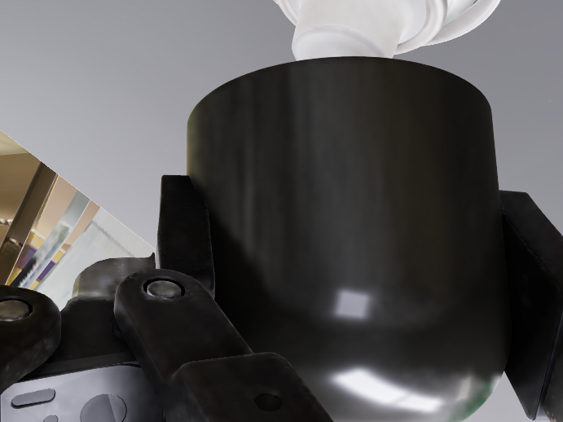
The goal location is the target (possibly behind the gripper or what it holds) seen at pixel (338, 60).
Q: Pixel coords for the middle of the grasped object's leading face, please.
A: (335, 129)
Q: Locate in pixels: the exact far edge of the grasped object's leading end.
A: (314, 184)
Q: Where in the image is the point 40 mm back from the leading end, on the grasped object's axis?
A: (344, 356)
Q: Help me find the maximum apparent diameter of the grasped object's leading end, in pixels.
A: 305 px
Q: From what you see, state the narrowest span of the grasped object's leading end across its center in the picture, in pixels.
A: 129 px
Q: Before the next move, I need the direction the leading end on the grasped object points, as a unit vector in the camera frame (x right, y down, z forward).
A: [0.03, -0.92, 0.38]
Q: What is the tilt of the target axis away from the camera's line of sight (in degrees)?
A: 55.7 degrees
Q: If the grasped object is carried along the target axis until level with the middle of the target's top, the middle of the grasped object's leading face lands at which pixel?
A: (353, 71)
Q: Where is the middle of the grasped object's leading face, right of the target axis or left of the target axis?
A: Right
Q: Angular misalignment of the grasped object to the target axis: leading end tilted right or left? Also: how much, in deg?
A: Left, 17.2 degrees
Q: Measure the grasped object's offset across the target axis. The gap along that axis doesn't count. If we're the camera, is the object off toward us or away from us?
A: away from us
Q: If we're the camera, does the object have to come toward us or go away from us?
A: toward us
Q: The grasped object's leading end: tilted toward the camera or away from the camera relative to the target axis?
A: Toward
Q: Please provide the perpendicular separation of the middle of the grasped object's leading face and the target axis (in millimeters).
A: 4 mm
